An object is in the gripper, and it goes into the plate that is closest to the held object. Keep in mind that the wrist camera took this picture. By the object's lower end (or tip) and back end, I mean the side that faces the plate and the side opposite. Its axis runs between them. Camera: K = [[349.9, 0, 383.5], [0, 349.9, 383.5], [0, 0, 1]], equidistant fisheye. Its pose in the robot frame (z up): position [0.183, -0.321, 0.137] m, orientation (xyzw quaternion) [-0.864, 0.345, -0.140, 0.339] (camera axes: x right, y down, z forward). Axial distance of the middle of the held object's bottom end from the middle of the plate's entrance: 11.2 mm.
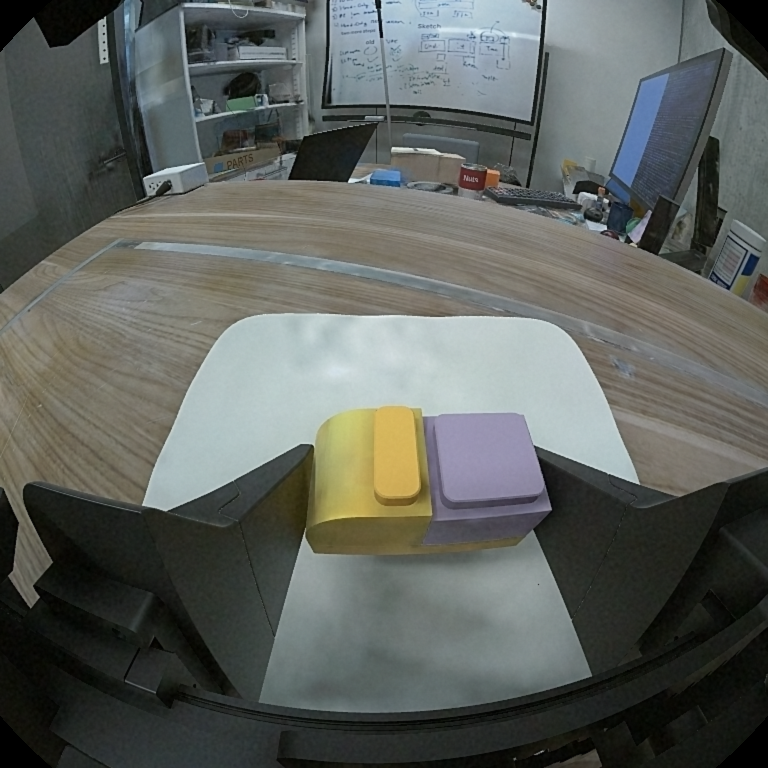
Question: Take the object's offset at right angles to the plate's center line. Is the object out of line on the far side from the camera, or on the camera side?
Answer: On the camera side, 11.9 mm.

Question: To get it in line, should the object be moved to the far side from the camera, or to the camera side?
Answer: To the far side from the camera, 11.9 mm.

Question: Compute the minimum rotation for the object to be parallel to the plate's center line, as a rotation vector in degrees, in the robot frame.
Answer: [0, -1, 0]

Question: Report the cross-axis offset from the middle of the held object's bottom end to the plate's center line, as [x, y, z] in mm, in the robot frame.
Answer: [6.3, 11.7, 0.0]

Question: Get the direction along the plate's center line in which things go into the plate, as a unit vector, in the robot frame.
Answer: [0.00, 0.00, -1.00]

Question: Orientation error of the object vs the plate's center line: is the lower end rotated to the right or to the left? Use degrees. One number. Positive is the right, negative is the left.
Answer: 0

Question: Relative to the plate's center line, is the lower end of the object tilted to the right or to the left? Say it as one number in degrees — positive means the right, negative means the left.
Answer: 0

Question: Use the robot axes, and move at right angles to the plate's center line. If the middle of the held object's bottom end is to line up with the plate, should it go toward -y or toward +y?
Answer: +y

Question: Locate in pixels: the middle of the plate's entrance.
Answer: (401,488)

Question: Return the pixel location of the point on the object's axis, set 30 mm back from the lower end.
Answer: (426,461)

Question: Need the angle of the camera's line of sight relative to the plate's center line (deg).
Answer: 26°

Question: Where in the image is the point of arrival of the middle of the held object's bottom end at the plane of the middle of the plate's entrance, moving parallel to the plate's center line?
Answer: (412,520)

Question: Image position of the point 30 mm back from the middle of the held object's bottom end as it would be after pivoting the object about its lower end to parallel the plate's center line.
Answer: (425,462)
